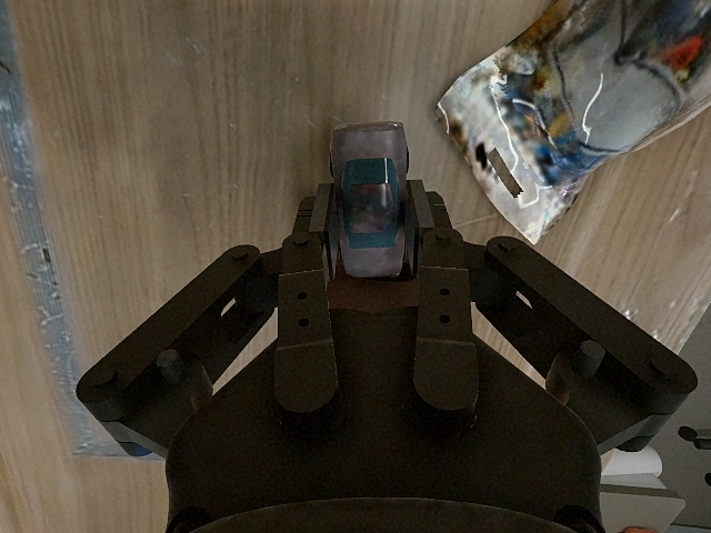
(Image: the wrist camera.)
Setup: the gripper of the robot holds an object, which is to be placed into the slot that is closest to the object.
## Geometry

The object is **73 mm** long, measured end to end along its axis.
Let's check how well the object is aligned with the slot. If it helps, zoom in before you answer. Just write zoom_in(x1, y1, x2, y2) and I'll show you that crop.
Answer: zoom_in(280, 80, 550, 350)
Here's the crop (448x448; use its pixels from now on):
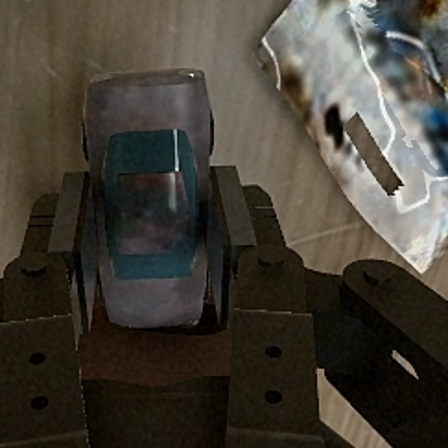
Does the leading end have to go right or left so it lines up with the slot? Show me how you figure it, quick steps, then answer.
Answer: Leading end at (155, 325), slot at (171, 317)
Gap along the axis ≈ 1.7 mm
Pushed straight in, it lands at (154, 329)
Its miss has a component of 14.5 px left
Scale that way ≈ 3.46 px/mm
Offset = 14.5 / 3.46 = 4.2 mm
=> Right
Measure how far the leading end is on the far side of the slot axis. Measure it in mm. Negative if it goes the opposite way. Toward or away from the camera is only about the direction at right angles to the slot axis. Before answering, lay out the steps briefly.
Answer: Leading end at (155, 325), slot at (171, 317)
Gap along the axis ≈ 1.7 mm
Pushed straight in, it lands at (154, 329)
Its miss has a component of 15.6 px towards the camera
Scale that way ≈ 2.32 px/mm
Offset = 15.6 / 2.32 = 6.7 mm
=> -6.7
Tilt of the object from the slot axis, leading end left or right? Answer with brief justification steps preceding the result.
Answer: Leading end at (155, 325)
50 mm back along its center line: (149, 165)
If it were straight, that would be at (183, 169)
The difference has a component of 34.0 px left
At about 4.28 px/mm, that's 34.0 / 4.28 = 7.9 mm
Its rear end leans asin(7.9 / 50) = 9° that way, so its leading end points right
=> Right
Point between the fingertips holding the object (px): (150, 215)
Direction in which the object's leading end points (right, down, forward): [0.06, 0.76, 0.64]
